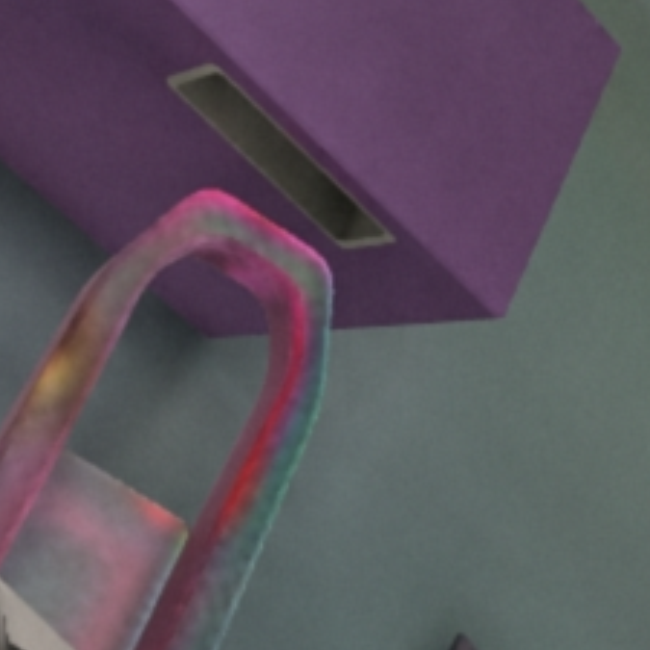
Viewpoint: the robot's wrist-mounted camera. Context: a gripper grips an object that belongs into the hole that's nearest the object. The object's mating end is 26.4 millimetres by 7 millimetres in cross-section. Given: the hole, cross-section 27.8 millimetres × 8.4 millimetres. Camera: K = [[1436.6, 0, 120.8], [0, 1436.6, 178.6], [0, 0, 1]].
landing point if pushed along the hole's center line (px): (301, 154)
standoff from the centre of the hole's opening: 10 mm
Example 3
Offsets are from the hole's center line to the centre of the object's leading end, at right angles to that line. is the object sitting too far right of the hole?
yes
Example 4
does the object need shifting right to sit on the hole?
no
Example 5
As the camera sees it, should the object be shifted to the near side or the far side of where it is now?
the far side
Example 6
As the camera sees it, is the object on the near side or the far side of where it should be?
the near side
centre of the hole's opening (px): (281, 161)
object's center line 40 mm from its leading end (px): (85, 576)
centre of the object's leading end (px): (260, 230)
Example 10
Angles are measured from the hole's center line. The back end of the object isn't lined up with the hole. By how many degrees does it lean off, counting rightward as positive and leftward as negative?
+1.6°
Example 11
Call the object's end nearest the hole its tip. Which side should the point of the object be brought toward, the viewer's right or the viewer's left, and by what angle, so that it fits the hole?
The viewer's right, 1.6°
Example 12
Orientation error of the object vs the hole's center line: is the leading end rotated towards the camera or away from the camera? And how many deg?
away, 0.6 degrees
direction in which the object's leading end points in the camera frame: [0.45, -0.78, 0.44]
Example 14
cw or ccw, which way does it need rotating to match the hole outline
cw
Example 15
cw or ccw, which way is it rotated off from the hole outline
ccw
